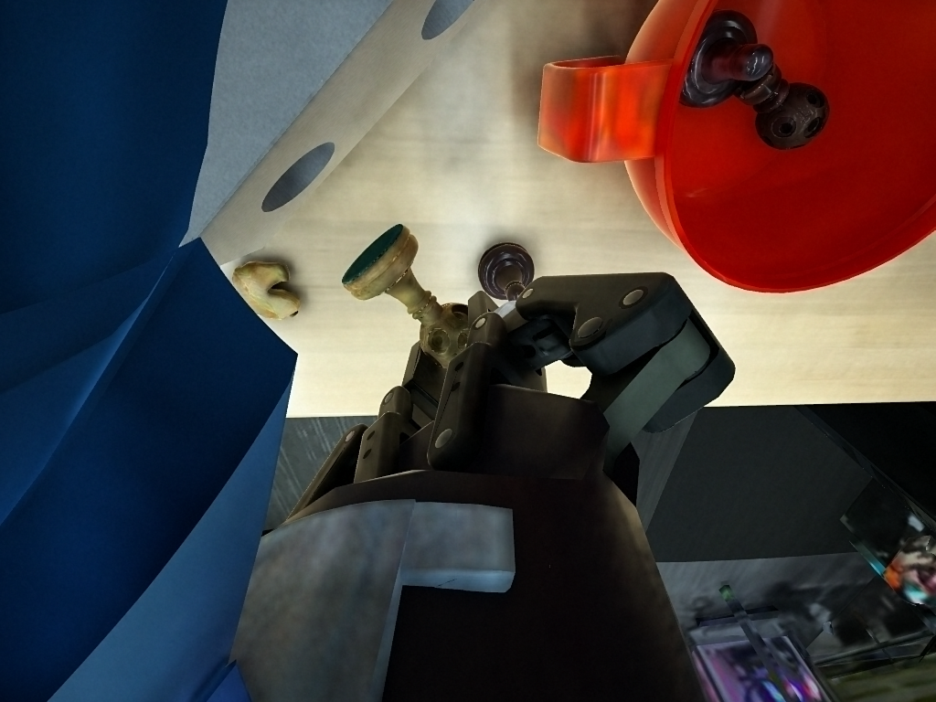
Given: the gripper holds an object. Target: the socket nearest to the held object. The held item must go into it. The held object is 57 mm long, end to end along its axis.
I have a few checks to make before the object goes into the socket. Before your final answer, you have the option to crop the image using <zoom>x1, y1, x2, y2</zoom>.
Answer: <zoom>180, 120, 490, 430</zoom>
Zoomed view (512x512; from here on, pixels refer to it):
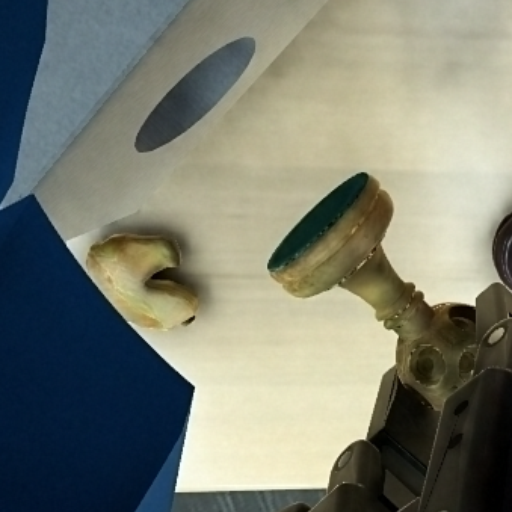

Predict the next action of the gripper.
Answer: Tilt the object's back end 10.5° closer to the camera, pivoting on its leading end. Shift the object 2.9 mm farther from the camera. Then slide it straight in.
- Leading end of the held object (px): [315, 219]
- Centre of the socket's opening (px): [197, 95]
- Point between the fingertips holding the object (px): [466, 355]
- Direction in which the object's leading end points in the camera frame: [-0.63, -0.65, -0.43]
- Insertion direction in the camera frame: [-0.67, -0.70, -0.26]
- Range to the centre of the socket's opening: 17.7 cm

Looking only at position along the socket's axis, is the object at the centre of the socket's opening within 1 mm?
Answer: No
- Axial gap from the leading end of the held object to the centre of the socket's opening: 34.0 mm
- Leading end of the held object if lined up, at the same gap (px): [315, 219]
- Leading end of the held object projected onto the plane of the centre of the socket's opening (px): [195, 93]
